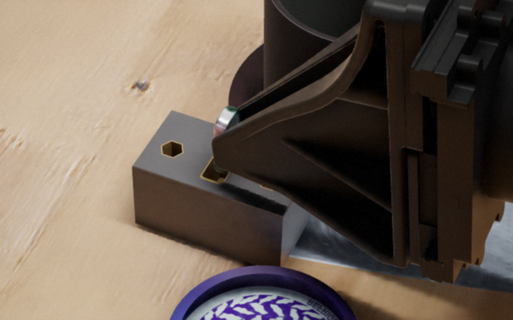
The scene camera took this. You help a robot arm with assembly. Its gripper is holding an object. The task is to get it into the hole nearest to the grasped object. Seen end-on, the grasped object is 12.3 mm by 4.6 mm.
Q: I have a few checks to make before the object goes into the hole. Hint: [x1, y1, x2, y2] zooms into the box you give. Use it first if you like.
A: [150, 60, 290, 200]
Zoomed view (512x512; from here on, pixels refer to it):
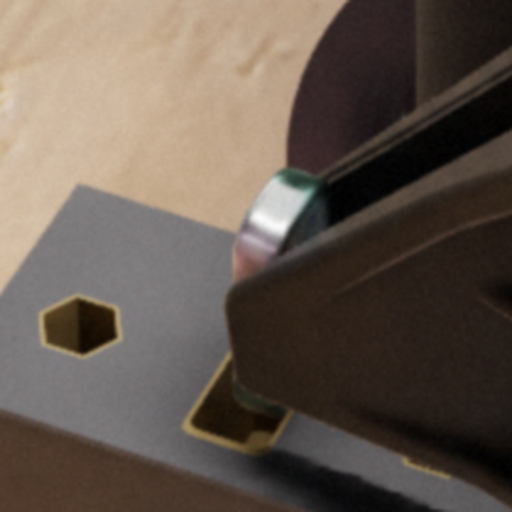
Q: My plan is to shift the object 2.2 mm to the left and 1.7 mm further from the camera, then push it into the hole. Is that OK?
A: Not yet. Twist the object 2 degrees anticlockwise, as seen from its tail end. Then make that move, and guide it straight in.
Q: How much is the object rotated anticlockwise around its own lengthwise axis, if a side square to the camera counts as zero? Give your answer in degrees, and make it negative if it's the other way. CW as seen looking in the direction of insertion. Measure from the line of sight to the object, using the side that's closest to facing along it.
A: -27
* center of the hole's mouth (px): (259, 384)
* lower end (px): (282, 387)
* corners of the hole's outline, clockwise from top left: (255, 320), (330, 344), (263, 451), (186, 425)
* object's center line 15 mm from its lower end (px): (282, 277)
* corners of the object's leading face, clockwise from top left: (285, 344), (327, 359), (279, 430), (236, 414)
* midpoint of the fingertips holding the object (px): (263, 288)
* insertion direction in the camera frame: [-0.02, 0.70, 0.72]
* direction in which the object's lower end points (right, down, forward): [-0.01, 0.69, 0.72]
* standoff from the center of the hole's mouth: 1.5 mm
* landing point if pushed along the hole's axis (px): (282, 398)
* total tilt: 1 degree
